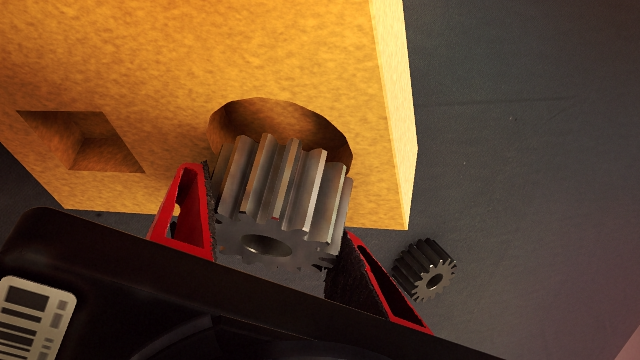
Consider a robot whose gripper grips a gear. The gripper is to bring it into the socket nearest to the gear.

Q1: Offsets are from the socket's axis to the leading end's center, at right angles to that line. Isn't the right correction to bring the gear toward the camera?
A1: Yes
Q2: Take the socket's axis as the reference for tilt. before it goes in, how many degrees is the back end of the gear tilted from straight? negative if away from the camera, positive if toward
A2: -6°
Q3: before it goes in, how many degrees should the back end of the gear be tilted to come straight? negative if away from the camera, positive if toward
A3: +6°
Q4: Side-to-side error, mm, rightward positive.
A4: 4 mm
